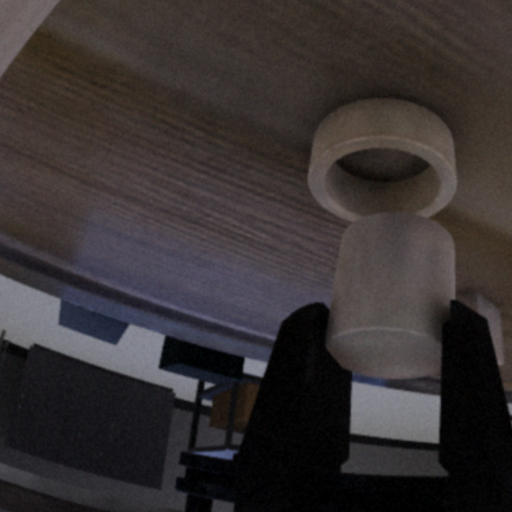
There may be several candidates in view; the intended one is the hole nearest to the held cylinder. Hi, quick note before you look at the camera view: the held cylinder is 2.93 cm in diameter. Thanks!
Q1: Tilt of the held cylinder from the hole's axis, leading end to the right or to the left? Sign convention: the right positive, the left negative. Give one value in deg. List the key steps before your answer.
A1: Leading end at (397, 247)
30 mm back along its center line: (389, 354)
If it were straight, that would be at (396, 358)
The difference has a component of 7.2 px to the left
At about 4.41 px/mm, that's 7.2 / 4.41 = 1.6 mm
Its tail end leans asin(1.6 / 30) = 3° that way, so its leading end points to the right
=> 3
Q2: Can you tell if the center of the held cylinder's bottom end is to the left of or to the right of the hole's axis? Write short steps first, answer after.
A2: Leading end at (397, 247), hole at (382, 188)
Gap along the axis ≈ 19.0 mm
Pushed straight in, it lands at (398, 188)
Its miss has a component of 16.4 px to the right
Scale that way ≈ 3.57 px/mm
Offset = 16.4 / 3.57 = 4.6 mm
=> right
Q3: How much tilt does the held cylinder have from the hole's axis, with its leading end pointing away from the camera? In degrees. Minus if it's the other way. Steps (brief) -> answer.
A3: If it were straight, the held cylinder would be seen about 60° from end-on
It's seen about 54° from end-on
Its tail end leans 60 - 54 = 6° nearer to the camera, so its leading end points further from the camera
=> 6
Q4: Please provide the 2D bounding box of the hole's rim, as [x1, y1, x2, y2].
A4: [323, 149, 440, 219]
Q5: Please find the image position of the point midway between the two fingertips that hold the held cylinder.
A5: (393, 318)
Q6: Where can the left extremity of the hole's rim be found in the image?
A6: (323, 186)
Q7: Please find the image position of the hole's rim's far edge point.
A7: (382, 220)
